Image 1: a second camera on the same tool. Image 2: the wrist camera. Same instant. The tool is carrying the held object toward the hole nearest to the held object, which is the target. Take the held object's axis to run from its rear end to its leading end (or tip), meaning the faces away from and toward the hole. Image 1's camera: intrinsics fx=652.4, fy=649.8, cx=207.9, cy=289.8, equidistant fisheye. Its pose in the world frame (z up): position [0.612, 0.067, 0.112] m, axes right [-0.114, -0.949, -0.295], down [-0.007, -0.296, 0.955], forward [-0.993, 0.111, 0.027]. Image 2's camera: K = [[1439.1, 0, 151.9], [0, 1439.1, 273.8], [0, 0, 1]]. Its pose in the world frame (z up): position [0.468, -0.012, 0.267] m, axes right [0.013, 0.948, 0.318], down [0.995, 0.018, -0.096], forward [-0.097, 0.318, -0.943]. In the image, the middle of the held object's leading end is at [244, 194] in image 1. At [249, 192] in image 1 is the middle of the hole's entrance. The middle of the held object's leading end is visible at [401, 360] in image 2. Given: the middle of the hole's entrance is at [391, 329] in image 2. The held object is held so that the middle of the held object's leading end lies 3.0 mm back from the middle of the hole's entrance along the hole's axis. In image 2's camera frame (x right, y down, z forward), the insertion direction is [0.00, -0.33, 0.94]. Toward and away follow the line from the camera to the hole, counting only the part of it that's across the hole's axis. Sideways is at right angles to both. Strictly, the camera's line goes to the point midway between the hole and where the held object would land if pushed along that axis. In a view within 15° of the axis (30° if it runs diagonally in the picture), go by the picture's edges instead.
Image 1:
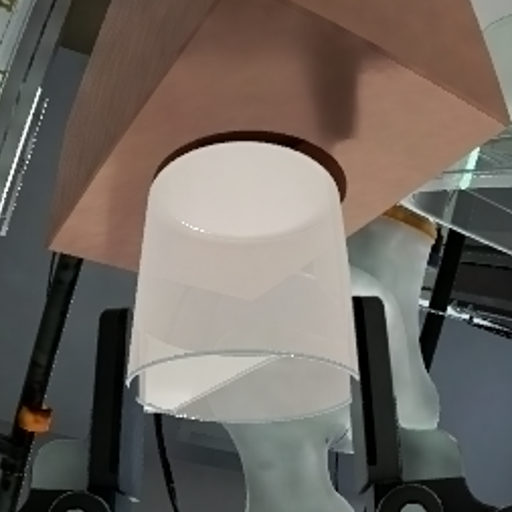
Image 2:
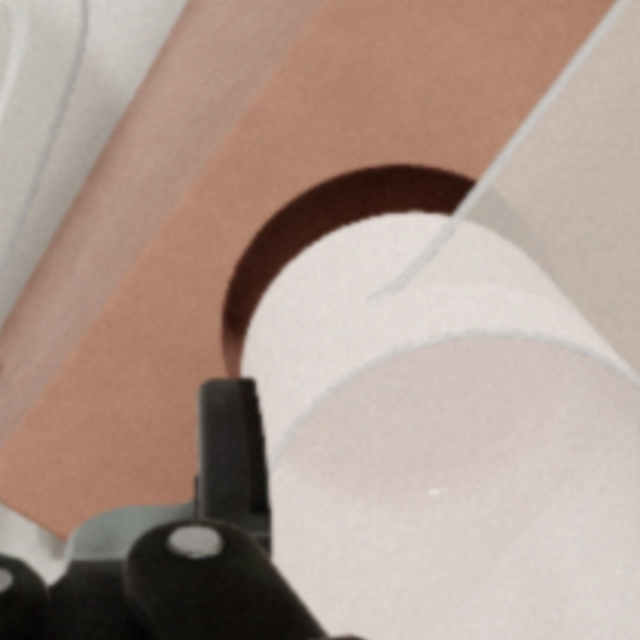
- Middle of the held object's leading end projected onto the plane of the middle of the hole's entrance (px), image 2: [398, 352]

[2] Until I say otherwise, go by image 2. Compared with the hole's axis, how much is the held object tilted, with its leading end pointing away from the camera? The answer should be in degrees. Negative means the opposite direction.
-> 0
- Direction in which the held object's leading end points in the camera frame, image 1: [0.02, -0.90, 0.43]
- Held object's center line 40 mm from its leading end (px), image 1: [244, 356]
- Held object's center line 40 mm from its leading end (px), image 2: [461, 504]

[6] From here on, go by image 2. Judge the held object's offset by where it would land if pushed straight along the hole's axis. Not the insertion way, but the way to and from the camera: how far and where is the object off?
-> 4 mm too far from the camera

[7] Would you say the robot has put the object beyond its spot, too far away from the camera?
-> Yes
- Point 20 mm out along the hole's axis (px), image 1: [250, 265]
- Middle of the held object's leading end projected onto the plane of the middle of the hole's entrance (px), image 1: [243, 184]
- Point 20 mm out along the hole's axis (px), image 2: [416, 389]

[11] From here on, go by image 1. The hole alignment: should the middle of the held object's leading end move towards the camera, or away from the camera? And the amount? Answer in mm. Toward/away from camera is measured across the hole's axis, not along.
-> Away, 3 mm

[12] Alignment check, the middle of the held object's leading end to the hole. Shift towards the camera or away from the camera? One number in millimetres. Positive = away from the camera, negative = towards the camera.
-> 3
